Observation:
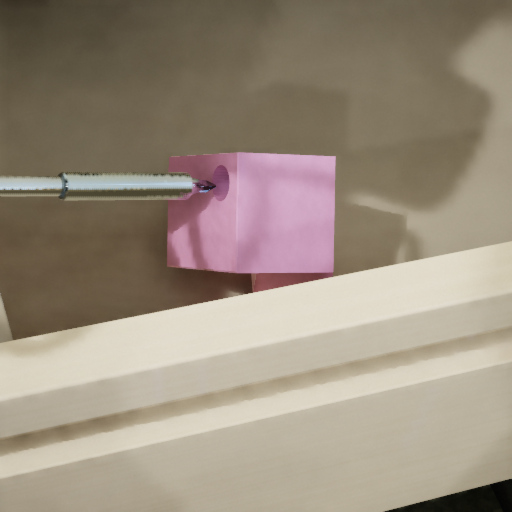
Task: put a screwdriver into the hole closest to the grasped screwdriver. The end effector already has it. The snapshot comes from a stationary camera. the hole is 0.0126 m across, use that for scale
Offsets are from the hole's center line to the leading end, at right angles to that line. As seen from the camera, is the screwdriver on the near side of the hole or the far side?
far
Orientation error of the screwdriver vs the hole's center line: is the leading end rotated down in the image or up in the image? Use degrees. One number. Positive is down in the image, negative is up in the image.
-1
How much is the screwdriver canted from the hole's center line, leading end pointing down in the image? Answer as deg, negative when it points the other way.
-1
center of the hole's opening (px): [220, 183]
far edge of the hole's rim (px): [212, 182]
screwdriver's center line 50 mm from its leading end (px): [82, 186]
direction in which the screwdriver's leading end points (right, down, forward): [0.86, -0.03, 0.51]
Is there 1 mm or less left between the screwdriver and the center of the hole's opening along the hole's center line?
yes
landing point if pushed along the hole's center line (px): [216, 186]
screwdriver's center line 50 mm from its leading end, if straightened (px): [82, 182]
